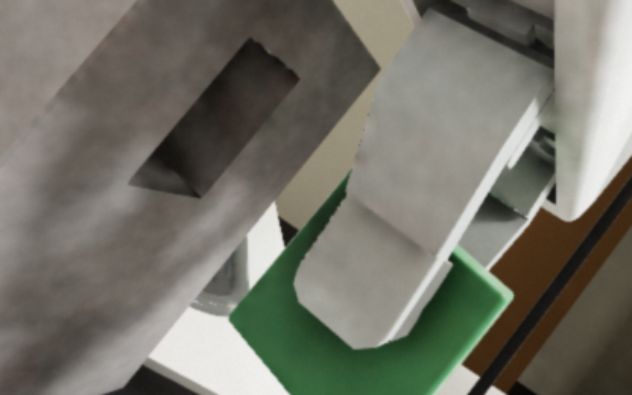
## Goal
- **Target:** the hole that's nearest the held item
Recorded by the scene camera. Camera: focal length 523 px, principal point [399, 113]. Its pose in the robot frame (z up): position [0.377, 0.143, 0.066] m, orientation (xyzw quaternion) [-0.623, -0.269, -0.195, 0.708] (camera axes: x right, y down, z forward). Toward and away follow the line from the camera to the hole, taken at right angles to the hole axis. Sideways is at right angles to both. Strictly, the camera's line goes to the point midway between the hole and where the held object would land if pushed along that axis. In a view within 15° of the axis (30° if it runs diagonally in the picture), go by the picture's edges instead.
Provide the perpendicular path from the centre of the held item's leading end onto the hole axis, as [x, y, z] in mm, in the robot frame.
[-0.9, -4.7, 6.4]
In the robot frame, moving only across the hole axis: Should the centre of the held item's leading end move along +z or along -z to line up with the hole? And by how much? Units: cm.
0.6 cm +z
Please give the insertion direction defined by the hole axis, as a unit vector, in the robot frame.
[-0.98, 0.19, 0.00]
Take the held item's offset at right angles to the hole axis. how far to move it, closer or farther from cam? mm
closer, 6 mm
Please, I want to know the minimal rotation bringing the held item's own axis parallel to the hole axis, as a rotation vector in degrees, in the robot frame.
[0, -1, 3]
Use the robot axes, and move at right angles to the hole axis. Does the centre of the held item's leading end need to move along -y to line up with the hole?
yes
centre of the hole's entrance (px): [224, 124]
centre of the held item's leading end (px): [316, 243]
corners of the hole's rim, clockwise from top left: [250, 35], [301, 77], [201, 198], [125, 184]
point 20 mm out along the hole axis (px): [284, 179]
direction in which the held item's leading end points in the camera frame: [-0.72, -0.57, 0.38]
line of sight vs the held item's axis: 70 degrees
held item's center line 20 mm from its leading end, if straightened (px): [386, 309]
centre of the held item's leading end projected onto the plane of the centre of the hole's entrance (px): [216, 151]
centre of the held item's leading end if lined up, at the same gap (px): [328, 218]
